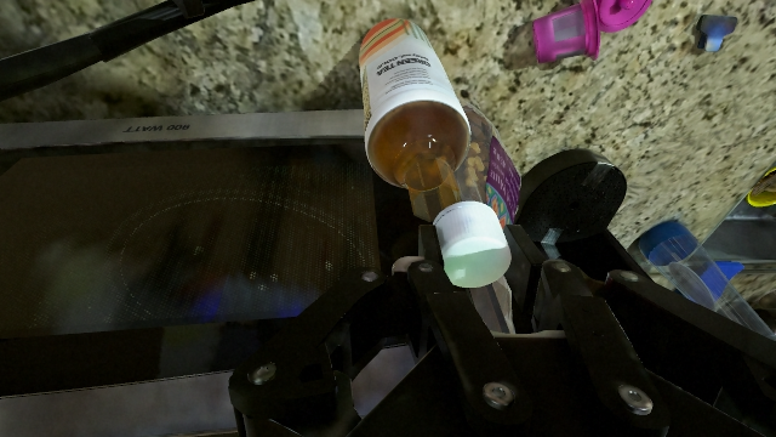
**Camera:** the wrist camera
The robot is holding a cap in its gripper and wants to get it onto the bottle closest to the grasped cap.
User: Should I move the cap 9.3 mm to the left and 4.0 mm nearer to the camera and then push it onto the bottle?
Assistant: No. Tilt the cap's tail end 6 degrees to the right and 5 degrees further from the camera, pivoting on its leading end. Then make that move, and push it straight on.
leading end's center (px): [464, 227]
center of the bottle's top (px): [436, 203]
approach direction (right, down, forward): [-0.09, -0.67, 0.74]
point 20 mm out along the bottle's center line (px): [444, 231]
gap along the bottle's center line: 17.7 mm
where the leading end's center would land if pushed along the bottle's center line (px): [456, 202]
